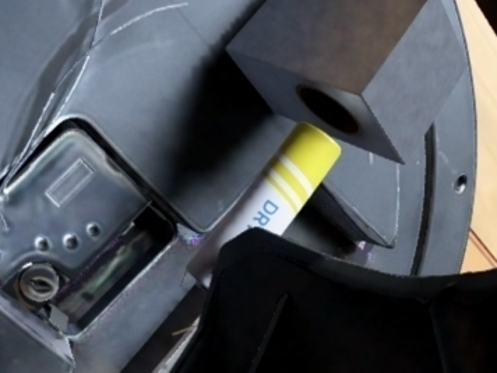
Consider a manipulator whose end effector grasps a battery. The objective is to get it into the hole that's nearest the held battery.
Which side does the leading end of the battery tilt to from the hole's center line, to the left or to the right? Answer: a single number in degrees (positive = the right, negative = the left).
-1
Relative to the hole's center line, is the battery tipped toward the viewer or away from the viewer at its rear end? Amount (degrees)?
away, 3°
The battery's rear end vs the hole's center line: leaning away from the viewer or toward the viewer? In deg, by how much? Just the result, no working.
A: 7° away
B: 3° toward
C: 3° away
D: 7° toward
C
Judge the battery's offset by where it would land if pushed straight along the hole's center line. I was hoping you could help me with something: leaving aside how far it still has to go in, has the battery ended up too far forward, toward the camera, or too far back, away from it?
forward
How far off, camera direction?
3.0 mm too close to the camera.
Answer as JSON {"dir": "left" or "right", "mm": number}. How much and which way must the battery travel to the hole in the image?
{"dir": "left", "mm": 2.3}
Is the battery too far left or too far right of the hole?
right
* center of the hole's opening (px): (328, 111)
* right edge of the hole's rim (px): (357, 132)
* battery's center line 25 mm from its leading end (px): (264, 211)
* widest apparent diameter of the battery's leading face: 53 px
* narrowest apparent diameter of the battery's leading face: 12 px
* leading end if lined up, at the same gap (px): (312, 132)
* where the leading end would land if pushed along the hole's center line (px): (337, 113)
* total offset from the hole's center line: 3.8 mm
